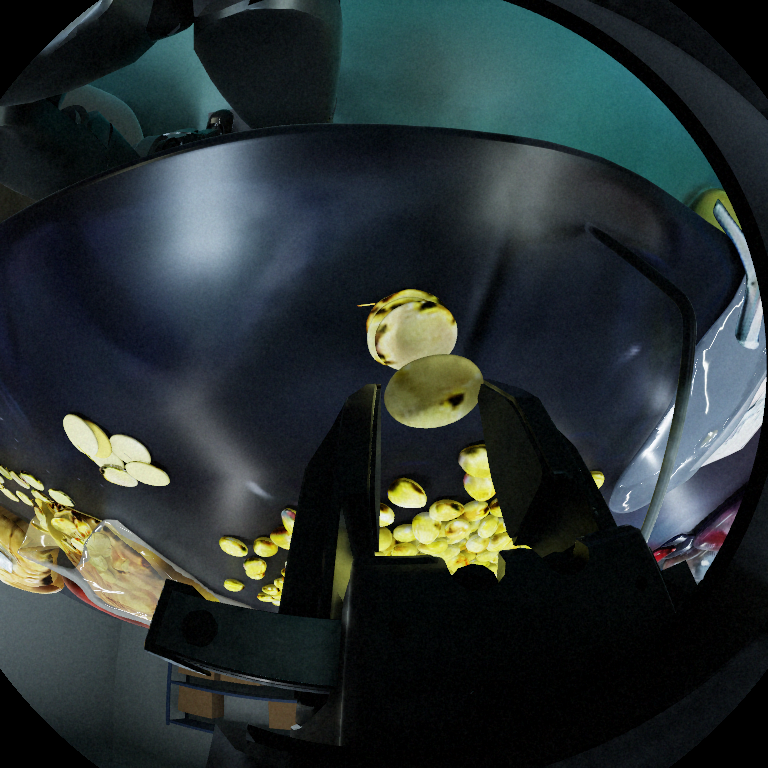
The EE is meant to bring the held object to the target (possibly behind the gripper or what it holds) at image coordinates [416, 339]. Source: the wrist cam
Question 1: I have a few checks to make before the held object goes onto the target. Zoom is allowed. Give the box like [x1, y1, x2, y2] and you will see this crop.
[330, 280, 530, 480]
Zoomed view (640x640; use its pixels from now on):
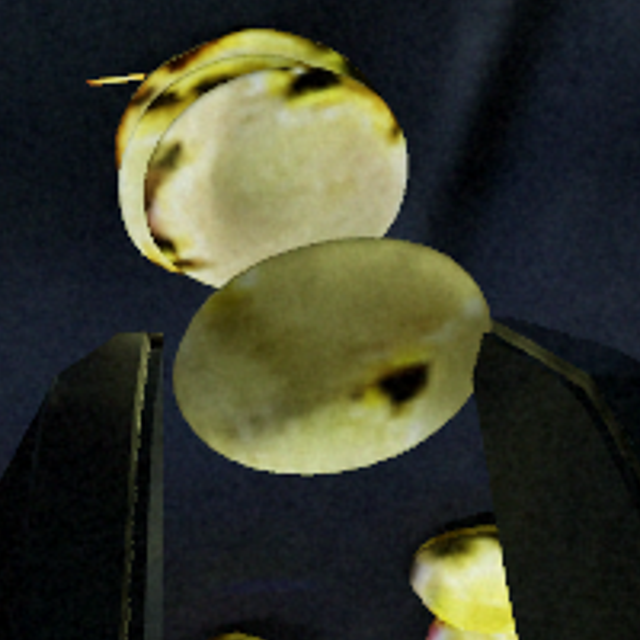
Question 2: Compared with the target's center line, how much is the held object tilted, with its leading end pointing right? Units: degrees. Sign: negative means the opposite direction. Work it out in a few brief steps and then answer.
Leading end at [331, 352]
10 mm back along its center line: [352, 426]
If it were straight, that would be at [353, 421]
The difference has a component of 2.6 px left
At about 10.44 px/mm, that's 2.6 / 10.44 = 0.2 mm
Its back end leans asin(0.2 / 10) = 1° that way, so its leading end points right
=> 1
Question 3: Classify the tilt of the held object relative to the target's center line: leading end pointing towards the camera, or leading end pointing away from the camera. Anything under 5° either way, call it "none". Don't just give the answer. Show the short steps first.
If it were straight, the held object would be seen about 44° from end-on
It's seen about 47° from end-on
Its back end leans 47 - 44 = 3° away from the camera, so its leading end points towards the camera
=> none
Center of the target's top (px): [277, 191]
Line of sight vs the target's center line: 34°
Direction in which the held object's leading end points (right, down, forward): [-0.10, -0.70, 0.71]
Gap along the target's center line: 30.1 mm
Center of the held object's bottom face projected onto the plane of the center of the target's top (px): [279, 193]
